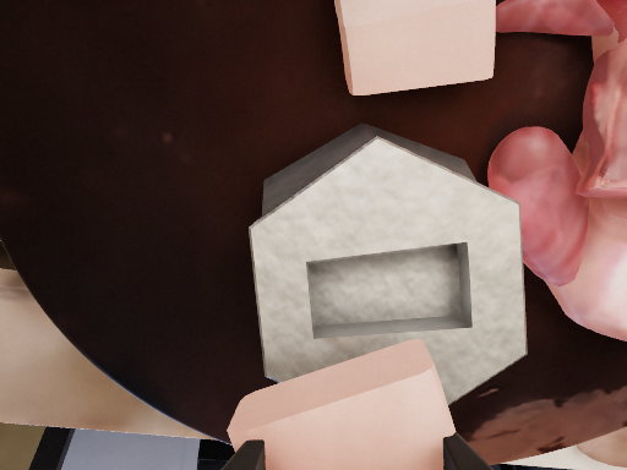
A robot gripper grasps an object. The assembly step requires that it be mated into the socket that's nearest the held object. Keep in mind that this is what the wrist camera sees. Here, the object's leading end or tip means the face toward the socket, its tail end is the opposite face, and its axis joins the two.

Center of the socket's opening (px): (389, 292)
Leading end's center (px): (344, 409)
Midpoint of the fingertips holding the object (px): (353, 458)
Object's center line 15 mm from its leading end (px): (345, 444)
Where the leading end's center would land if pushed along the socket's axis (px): (341, 366)

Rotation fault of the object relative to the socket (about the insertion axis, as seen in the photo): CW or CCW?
CCW

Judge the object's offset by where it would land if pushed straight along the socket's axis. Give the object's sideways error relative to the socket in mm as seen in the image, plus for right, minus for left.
-16.2 mm

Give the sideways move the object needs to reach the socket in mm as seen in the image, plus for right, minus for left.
+16.2 mm

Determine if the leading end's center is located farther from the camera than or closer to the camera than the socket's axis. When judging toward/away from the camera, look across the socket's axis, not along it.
Farther

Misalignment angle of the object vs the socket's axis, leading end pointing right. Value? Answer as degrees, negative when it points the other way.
1.3

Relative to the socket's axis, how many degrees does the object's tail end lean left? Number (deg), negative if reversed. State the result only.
1.3
